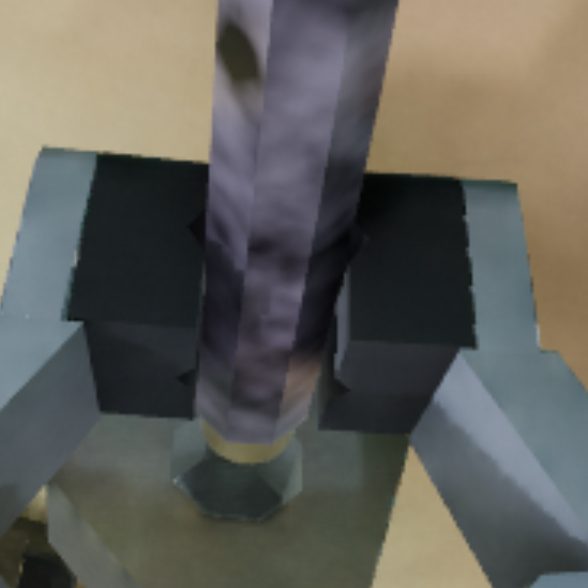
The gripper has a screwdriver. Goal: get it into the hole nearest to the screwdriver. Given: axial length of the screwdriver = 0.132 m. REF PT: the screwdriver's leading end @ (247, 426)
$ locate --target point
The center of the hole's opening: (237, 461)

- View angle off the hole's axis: 31°
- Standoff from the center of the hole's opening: 9 mm
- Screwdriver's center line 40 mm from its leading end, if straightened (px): (322, 142)
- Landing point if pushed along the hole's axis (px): (235, 465)
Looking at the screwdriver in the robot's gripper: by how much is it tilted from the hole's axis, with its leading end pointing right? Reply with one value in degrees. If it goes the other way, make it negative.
+3
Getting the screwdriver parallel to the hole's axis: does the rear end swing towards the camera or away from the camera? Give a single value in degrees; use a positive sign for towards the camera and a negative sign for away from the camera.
-5
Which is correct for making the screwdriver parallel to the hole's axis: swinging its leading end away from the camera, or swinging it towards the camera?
Towards
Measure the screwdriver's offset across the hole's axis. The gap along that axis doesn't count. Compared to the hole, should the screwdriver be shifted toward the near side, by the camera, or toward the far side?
Toward the far side, 1 mm.
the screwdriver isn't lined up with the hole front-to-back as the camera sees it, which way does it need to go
back, away from the camera
